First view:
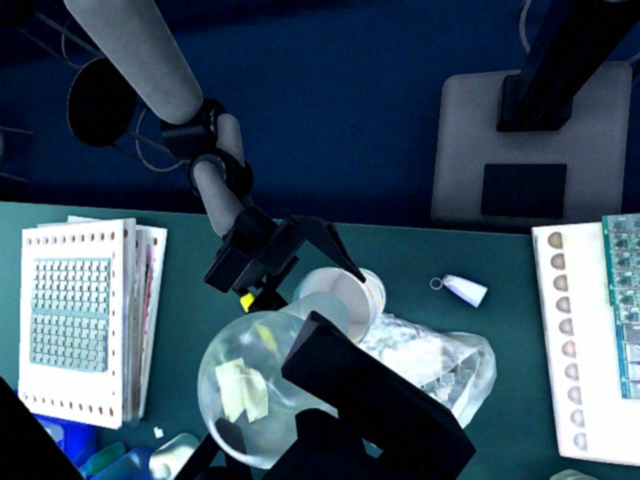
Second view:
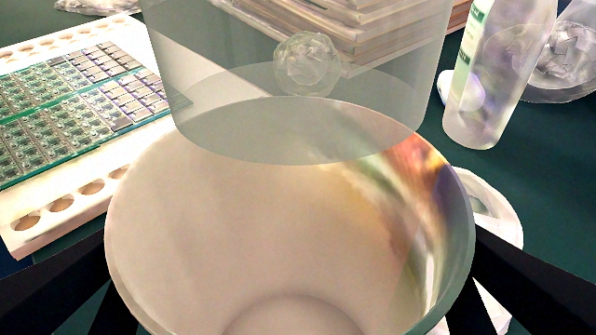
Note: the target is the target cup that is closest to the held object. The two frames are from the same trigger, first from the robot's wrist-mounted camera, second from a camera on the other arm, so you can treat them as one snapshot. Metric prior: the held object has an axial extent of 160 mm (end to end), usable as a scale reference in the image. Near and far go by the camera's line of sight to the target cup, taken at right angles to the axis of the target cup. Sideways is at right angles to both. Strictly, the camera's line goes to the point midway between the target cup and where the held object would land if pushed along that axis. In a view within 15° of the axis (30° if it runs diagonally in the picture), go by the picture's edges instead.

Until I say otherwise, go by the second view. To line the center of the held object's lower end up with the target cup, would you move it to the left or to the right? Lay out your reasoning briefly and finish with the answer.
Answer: Leading end at (298, 98), target cup at (291, 190)
Gap along the axis ≈ 24.6 mm
Pushed straight in, it lands at (298, 181)
Its miss has a component of 7.1 px to the right
Scale that way ≈ 3.98 px/mm
Offset = 7.1 / 3.98 = 1.8 mm
So: Left

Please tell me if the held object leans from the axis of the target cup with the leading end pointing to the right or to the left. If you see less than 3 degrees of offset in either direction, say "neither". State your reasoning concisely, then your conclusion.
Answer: Leading end at (298, 98)
10 mm back along its center line: (297, 52)
If it were straight, that would be at (298, 55)
The difference has a component of 0.6 px to the left
At about 5.07 px/mm, that's 0.6 / 5.07 = 0.1 mm
Its tail end leans asin(0.1 / 10) = 1° that way, so its leading end points to the right
So: neither

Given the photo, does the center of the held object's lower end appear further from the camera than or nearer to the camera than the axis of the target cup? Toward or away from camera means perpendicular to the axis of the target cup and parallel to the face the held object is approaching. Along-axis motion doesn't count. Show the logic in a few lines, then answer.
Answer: The second view: leading end at (298, 98), target cup at (291, 190)
The first view: leading end at (322, 318), target cup at (329, 310)
Let g be the gap along the axis, d the offset away from the second view's camera, and s the offset to the right in the second view
s ≈ 1.8 mm
In the second view it looks 19.5 mm out along the axis: 0.7 g + 0.72 d - 0.01 s = 19.5
In the first view it looks 3.6 mm across the axis (down is positive): 0.93 d + 0.37 s = 3.6
Solving: g = 24.6 mm, d = 3.2 mm
So: Further

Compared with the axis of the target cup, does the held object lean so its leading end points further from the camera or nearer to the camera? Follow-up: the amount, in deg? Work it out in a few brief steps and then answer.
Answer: If it were straight, the held object would be seen about 58° from end-on
It's seen about 67° from end-on
Its tail end leans 67 - 58 = 9° further from the camera, so its leading end points nearer to the camera
So: Nearer, 9 degrees

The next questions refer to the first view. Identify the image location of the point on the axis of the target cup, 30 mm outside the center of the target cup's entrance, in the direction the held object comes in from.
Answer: (318, 315)

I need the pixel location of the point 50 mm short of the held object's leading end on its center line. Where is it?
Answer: (308, 336)

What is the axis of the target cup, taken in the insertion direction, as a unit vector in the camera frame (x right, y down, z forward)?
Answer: [0.34, 0.04, 0.94]

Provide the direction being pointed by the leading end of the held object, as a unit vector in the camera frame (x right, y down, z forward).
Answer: [0.22, -0.05, 0.97]

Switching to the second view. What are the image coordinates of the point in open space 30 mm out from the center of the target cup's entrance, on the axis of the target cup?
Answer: (289, 84)

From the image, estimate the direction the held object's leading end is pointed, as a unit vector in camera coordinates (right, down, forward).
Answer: [0.01, 0.84, 0.55]

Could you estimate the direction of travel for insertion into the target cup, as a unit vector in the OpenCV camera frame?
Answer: [0.00, 0.74, 0.67]

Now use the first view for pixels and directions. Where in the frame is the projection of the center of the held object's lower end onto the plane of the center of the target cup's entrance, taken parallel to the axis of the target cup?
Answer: (330, 314)

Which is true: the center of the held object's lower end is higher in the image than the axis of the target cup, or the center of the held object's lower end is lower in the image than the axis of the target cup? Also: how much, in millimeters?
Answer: Lower, 3.6 mm

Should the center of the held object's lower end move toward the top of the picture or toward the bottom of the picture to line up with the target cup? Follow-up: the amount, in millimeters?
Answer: Up, 3.6 mm
